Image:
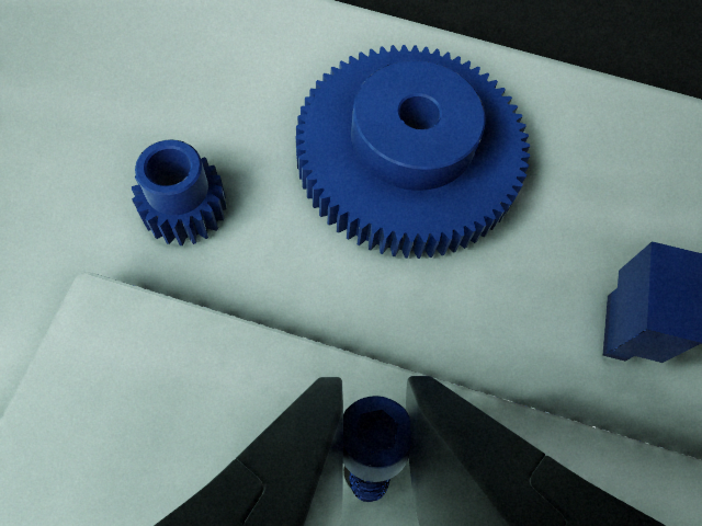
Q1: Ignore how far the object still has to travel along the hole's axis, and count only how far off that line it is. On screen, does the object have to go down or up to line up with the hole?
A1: Up
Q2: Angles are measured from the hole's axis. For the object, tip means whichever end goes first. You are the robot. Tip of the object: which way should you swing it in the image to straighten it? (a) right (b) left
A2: b
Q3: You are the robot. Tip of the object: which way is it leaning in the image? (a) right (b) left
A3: a
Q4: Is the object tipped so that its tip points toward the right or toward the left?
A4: Its tip points toward the right.
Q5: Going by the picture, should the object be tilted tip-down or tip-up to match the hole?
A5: tip-up
